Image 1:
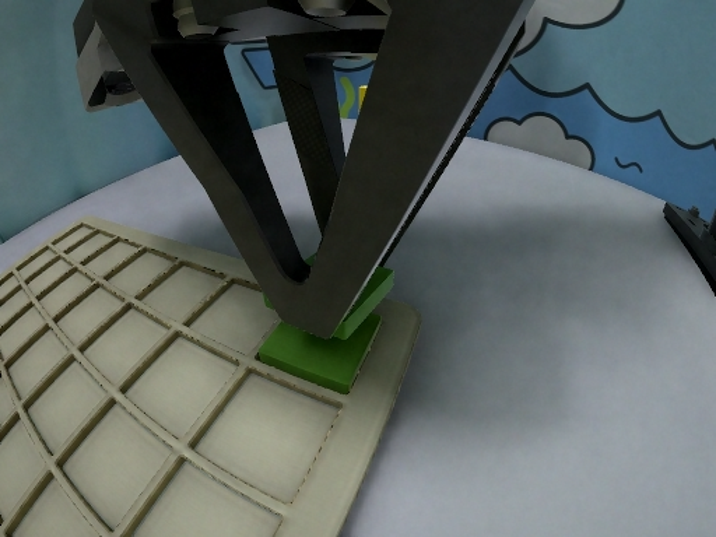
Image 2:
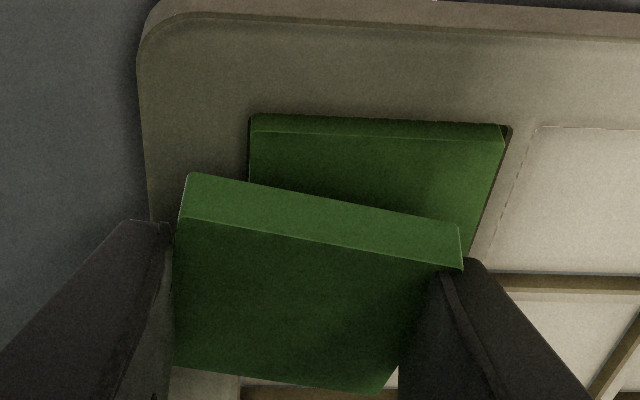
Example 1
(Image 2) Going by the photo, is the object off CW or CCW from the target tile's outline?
It's off 9° CW.
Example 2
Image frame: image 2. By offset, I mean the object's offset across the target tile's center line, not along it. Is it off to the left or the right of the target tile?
left
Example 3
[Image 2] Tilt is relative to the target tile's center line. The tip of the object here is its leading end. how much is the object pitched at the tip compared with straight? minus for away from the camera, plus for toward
+3°
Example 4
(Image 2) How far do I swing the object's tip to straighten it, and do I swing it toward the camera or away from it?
3°, away from the camera
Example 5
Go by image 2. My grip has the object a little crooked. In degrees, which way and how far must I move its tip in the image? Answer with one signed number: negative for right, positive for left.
4°
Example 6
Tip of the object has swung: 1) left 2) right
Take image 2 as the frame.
2
